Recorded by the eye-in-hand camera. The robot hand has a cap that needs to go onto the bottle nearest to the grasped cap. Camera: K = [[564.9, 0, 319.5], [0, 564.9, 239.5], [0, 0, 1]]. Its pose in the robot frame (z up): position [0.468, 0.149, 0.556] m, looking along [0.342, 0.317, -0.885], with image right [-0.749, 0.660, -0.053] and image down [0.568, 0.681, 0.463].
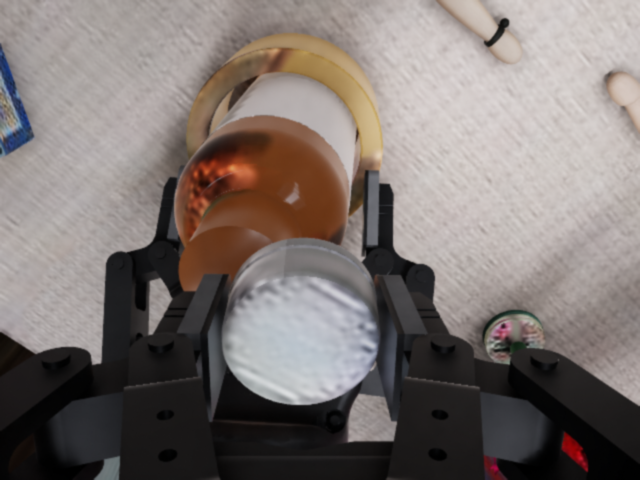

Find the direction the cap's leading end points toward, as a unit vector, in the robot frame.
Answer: [0.09, -0.02, -1.00]

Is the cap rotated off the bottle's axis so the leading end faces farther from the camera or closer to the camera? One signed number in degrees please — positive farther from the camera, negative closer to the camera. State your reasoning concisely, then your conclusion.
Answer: Leading end at [303, 303]
10 mm back along its center line: [303, 324]
If it were straight, that would be at [299, 325]
The difference has a component of 1.8 px closer to the camera
At about 3.13 px/mm, that's 1.8 / 3.13 = 0.6 mm
Its tail end leans asin(0.6 / 10) = 3° that way, so its leading end points farther from the camera
Answer: 3

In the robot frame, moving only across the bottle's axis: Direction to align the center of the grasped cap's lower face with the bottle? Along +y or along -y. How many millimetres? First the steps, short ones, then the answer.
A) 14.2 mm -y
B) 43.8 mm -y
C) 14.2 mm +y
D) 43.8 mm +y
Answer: Move right ≈ -20.5 mm, along [-0.57, 0.82, 0.00]
Move farther from the camera ≈ 4.5 mm, along [0.82, 0.57, 0.00]
y: -20.5 × 0.82 + 4.5 × 0.57 = -14.2 mm
Answer: A

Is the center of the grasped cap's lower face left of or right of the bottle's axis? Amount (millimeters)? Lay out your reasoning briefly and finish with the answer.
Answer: Leading end at [303, 303], bottle at [235, 277]
Gap along the axis ≈ 11.9 mm
Pushed straight on, it lands at [306, 281]
Its miss has a component of 69.4 px right
Scale that way ≈ 3.39 px/mm
Offset = 69.4 / 3.39 = 20.5 mm
Answer: 20.5 mm right

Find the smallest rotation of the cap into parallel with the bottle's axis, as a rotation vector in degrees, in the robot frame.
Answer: [1, 5, 0]

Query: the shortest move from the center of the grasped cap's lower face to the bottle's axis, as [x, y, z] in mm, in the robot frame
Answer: [15.4, -14.3, 0.0]

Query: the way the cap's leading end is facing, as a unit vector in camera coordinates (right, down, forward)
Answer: [-0.03, -0.43, 0.90]
